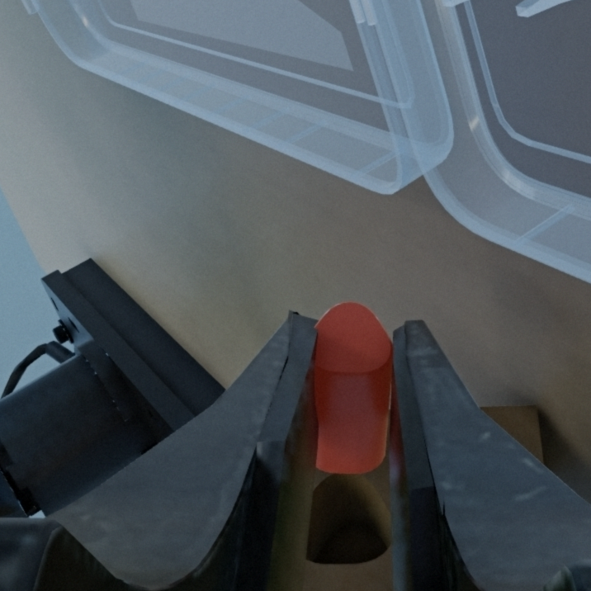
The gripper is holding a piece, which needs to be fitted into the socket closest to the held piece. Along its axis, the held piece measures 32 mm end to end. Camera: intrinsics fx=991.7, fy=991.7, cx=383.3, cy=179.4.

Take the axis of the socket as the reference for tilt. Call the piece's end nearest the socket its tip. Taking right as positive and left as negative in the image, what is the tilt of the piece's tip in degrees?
-5°
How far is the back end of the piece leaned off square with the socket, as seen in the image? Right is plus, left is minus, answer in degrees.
5°
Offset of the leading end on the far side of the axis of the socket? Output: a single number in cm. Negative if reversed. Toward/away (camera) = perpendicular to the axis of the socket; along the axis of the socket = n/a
0.19
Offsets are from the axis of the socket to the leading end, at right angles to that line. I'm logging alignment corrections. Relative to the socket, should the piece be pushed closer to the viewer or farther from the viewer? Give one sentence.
It should be pushed closer to the viewer.
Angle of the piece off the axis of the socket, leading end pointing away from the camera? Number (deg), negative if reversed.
8
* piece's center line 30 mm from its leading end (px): [348, 347]
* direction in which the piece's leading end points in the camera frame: [-0.04, 0.64, 0.77]
